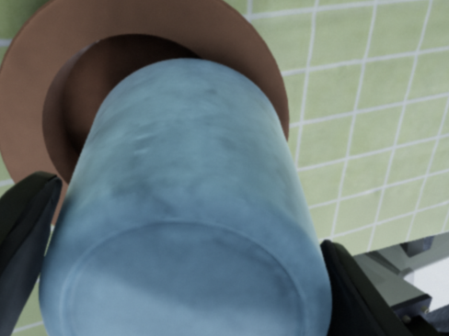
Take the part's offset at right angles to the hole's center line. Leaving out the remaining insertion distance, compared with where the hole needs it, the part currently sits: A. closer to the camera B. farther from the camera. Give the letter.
B

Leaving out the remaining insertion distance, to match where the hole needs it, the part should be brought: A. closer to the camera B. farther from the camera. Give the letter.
A

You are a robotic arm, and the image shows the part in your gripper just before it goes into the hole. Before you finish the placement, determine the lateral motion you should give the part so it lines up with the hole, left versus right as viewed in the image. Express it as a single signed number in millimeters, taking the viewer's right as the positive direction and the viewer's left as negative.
-20.3 mm
